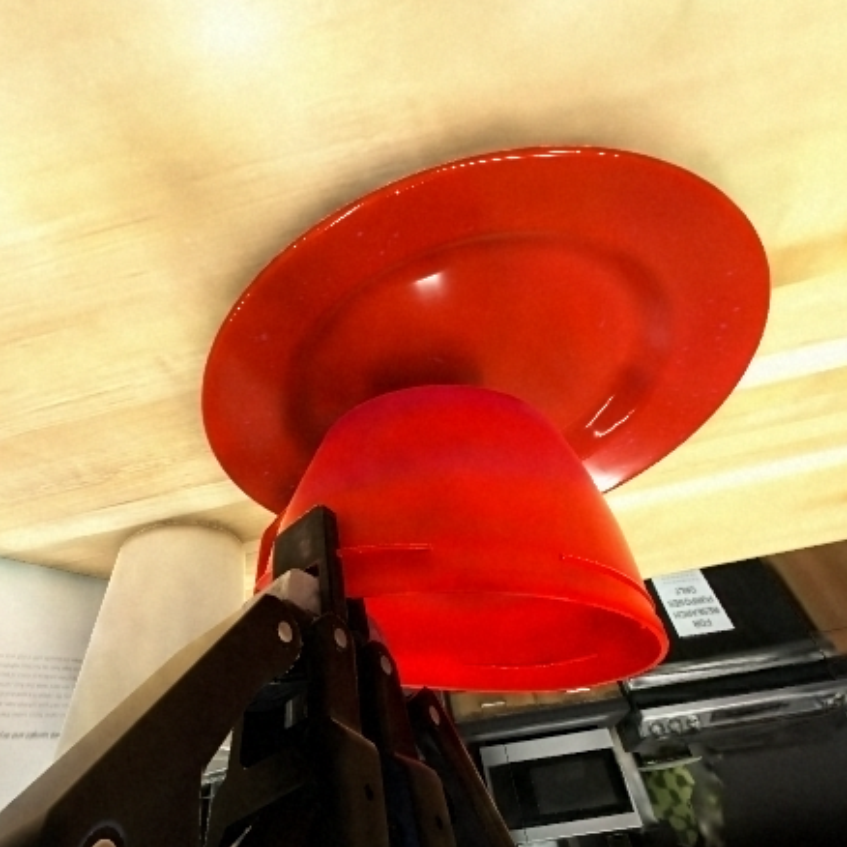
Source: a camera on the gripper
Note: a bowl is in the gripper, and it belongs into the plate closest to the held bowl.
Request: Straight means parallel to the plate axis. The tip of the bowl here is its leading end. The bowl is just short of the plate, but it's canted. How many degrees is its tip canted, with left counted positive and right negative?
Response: -10°
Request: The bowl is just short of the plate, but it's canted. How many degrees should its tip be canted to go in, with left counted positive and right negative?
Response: +10°
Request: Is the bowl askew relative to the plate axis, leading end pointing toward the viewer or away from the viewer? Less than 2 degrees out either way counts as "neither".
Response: neither
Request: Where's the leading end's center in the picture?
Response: (435, 449)
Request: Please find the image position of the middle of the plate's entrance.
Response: (481, 415)
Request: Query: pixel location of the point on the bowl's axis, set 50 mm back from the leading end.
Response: (442, 562)
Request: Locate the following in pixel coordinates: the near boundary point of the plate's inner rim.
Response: (424, 188)
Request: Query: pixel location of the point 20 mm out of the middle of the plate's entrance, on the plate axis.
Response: (493, 450)
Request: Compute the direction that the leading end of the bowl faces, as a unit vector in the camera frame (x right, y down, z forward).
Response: [0.06, -0.73, 0.68]
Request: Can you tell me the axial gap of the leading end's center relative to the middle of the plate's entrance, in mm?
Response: 15.4 mm
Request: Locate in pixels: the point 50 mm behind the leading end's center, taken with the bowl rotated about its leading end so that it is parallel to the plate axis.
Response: (465, 558)
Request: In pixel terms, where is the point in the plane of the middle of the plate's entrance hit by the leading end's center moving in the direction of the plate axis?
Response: (428, 422)
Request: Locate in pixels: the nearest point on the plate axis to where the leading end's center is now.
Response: (490, 441)
